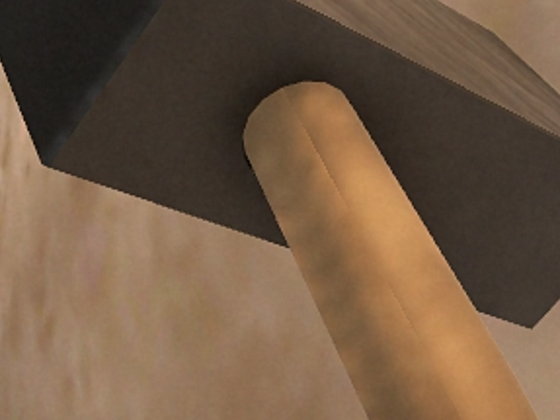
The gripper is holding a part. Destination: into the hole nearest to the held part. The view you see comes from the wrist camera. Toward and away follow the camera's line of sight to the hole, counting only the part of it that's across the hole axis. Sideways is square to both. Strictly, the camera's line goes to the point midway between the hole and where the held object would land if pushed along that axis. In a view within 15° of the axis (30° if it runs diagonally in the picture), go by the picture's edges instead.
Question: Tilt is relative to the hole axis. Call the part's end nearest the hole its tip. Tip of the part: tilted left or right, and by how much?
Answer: Right by 5°
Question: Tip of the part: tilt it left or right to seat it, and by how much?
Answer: Left by 5°
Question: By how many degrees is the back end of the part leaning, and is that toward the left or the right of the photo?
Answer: 5°, toward the left.
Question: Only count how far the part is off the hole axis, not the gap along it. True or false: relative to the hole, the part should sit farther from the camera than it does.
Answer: True
